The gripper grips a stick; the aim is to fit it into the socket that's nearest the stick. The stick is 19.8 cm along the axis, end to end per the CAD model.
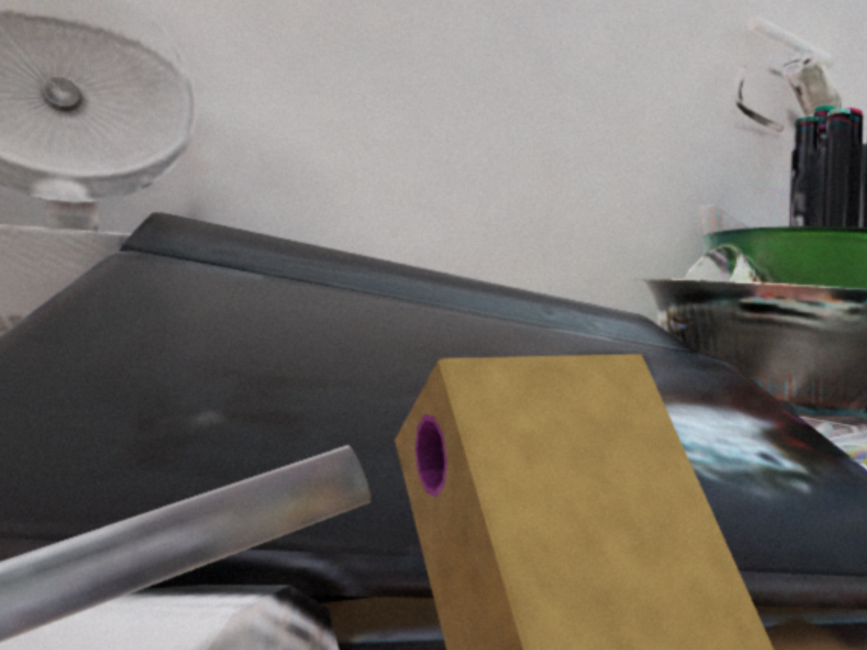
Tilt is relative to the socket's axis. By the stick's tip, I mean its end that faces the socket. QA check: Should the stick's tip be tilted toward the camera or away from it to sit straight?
The tip should be tilted 7° away from the camera.
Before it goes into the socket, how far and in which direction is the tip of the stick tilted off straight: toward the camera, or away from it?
7° toward the camera
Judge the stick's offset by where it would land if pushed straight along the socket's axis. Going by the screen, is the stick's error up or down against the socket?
The error is down on the screen.
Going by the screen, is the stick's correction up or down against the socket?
The correction is up on the screen.
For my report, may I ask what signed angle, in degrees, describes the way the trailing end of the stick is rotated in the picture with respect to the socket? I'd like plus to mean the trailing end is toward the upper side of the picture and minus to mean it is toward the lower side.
-14°
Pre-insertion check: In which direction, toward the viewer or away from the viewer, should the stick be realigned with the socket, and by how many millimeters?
Toward the viewer, 5 mm
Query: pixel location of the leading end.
[359, 473]
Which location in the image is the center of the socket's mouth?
[430, 455]
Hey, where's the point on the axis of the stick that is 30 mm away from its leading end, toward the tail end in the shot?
[53, 583]
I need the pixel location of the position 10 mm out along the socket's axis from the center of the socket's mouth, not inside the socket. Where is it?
[342, 464]
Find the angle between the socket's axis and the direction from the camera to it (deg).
69°
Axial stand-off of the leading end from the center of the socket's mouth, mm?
7 mm
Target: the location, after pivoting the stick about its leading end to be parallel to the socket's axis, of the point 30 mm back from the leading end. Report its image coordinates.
[32, 510]
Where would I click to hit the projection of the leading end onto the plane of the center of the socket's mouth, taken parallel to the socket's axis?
[415, 467]
